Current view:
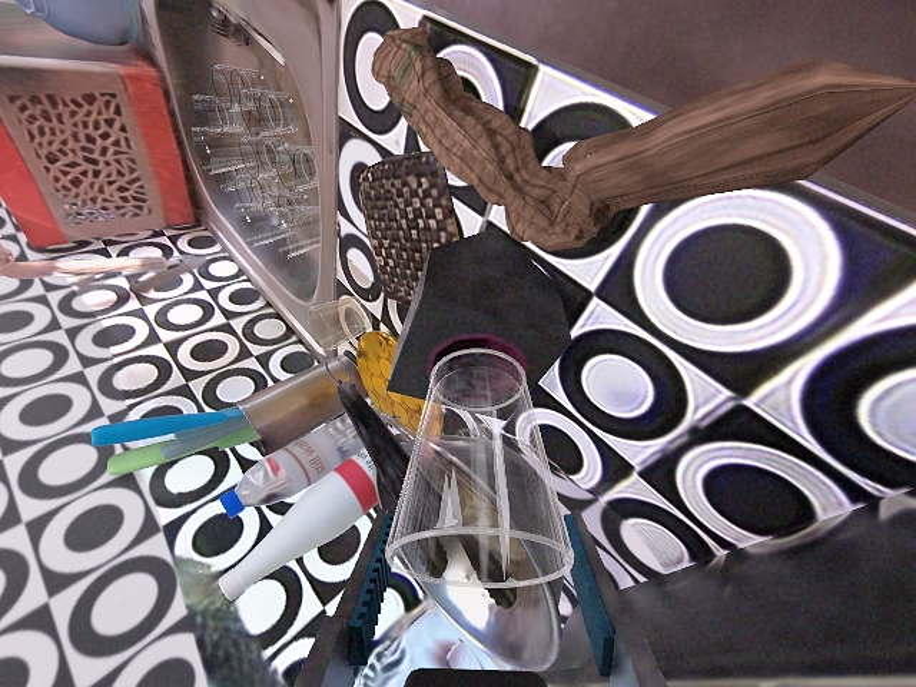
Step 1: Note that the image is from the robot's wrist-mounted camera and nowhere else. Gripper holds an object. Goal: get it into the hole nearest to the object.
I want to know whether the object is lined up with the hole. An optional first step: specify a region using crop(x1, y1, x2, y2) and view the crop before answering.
crop(270, 200, 690, 620)
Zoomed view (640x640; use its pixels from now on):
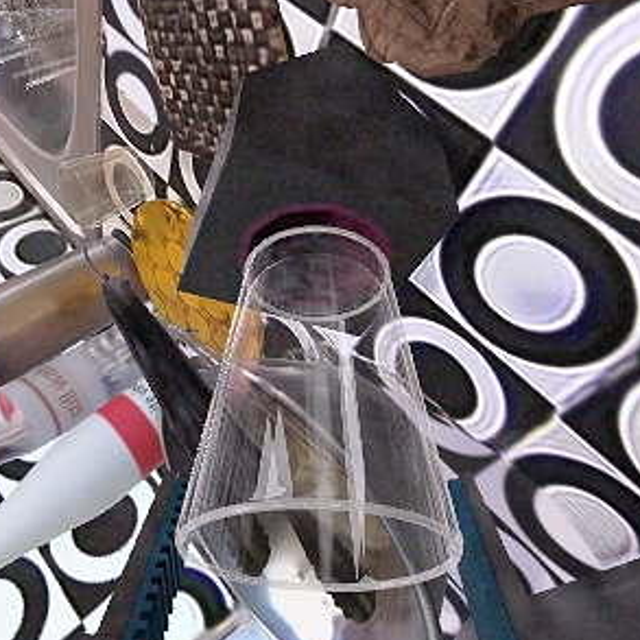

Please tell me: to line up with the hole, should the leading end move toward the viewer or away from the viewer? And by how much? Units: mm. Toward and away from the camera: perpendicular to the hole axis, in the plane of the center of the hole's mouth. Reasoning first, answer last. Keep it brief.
Leading end at [316, 275], hole at [314, 259]
Gap along the axis ≈ 31.9 mm
Pushed straight in, it lands at [316, 214]
Its miss has a component of 44.8 px toward the viewer
Scale that way ≈ 1.67 px/mm
Offset = 44.8 / 1.67 = 26.8 mm
Answer: Away, 26.8 mm

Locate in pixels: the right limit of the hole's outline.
[384, 259]

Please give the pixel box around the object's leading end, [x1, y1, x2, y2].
[243, 224, 389, 318]

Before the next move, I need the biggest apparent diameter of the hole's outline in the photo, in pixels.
136 px

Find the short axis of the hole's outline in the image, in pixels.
91 px

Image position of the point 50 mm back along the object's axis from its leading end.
[316, 407]

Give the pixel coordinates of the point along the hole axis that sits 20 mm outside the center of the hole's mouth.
[314, 296]

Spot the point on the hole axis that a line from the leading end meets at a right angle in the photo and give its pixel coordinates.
[314, 320]
